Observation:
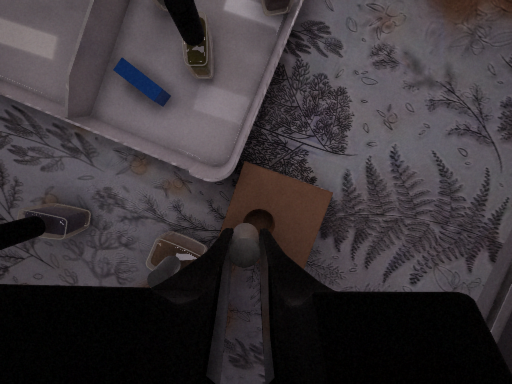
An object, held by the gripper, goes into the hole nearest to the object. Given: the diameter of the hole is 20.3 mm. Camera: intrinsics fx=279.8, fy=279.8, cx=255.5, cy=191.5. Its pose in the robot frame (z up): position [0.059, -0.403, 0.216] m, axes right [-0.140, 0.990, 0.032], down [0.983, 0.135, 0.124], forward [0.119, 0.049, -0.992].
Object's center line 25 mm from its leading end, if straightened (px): (244, 250)
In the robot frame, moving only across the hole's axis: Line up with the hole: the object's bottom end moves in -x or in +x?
-x
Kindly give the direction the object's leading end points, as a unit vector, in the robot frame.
[0.00, 0.01, -1.00]
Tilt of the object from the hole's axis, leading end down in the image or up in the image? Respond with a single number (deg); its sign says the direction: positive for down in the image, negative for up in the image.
0
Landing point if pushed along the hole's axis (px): (245, 226)
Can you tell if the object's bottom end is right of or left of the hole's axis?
Left
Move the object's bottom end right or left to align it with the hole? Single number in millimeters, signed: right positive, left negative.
8
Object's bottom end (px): (245, 235)
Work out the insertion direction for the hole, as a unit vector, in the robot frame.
[0.00, 0.00, -1.00]
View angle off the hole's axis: 14°
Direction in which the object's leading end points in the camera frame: [-0.02, -0.12, 0.99]
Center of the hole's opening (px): (258, 224)
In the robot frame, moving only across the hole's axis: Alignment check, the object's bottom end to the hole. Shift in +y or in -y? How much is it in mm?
+y, 8 mm
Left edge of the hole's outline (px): (242, 225)
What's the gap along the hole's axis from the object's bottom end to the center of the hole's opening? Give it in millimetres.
Unclear from nearly end-on: about 9 to 27 mm. A look from the side would settle it.
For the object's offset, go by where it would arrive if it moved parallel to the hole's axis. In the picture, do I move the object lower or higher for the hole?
Move it higher in the picture.
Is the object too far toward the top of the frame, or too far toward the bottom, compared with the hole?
Too far toward the bottom
